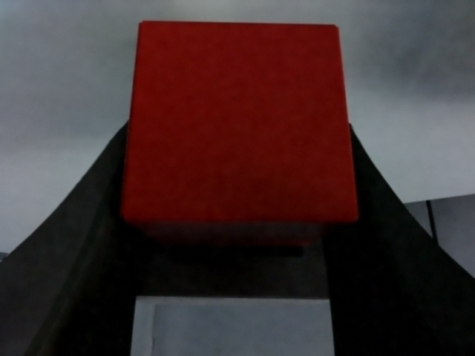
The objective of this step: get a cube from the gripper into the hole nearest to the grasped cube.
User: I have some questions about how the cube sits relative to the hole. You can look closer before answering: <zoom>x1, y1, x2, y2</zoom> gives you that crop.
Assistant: <zoom>80, 30, 360, 310</zoom>
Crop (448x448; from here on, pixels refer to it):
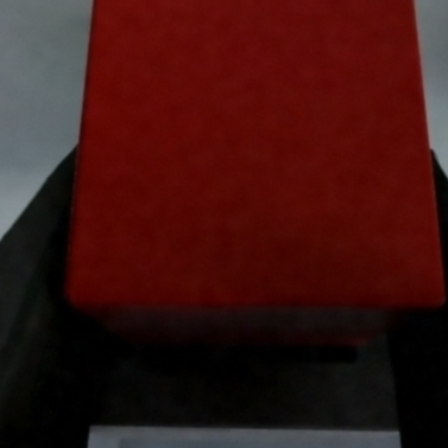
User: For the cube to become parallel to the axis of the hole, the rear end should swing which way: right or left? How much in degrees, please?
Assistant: Right, 1 degree
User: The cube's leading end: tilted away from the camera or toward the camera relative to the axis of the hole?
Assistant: Away
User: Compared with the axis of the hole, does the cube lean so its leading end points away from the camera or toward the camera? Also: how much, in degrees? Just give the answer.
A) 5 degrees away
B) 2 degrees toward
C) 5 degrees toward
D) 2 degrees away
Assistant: A
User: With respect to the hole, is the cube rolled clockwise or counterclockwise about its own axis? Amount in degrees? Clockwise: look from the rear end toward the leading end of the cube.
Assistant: Counterclockwise, 1 degree
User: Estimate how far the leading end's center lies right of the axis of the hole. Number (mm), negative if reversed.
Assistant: +0.5
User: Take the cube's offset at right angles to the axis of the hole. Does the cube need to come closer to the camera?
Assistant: Yes.
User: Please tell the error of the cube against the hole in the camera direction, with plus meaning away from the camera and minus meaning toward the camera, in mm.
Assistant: +0.8 mm
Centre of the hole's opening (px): (243, 250)
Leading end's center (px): (247, 233)
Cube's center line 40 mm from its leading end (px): (251, 155)
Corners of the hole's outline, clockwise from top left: (143, 151), (346, 158), (357, 363), (122, 357)
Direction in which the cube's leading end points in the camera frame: [-0.03, 0.30, 0.95]
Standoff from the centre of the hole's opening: 8.6 mm
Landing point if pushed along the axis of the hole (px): (245, 247)
